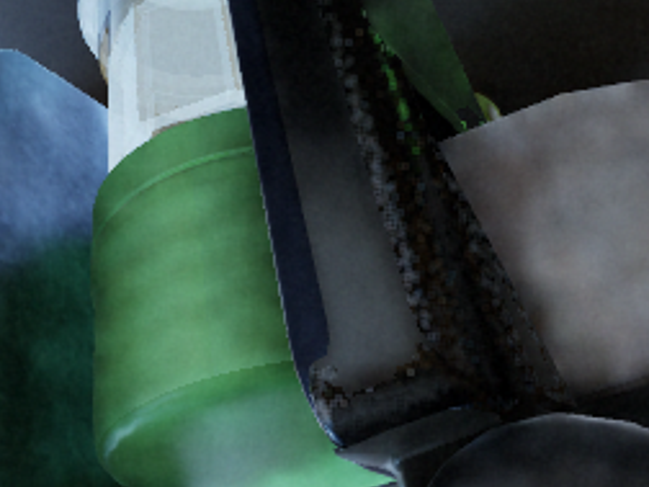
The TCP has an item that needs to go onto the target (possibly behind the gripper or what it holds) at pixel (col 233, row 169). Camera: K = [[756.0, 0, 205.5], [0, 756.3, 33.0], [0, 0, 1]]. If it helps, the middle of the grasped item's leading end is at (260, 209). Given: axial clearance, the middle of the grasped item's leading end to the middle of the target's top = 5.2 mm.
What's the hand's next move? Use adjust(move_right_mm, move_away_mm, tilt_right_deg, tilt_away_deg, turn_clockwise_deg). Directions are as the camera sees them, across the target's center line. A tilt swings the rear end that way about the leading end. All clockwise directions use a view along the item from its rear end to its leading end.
adjust(-1.6, 1.7, 1, 1, 0)

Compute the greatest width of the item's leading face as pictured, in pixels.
335

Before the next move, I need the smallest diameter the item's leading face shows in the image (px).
183

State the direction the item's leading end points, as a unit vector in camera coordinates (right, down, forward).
[-0.09, -0.70, 0.71]

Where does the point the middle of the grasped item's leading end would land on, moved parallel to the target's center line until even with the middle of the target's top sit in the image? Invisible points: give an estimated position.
(250, 154)

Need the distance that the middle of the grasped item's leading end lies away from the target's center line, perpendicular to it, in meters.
0.002
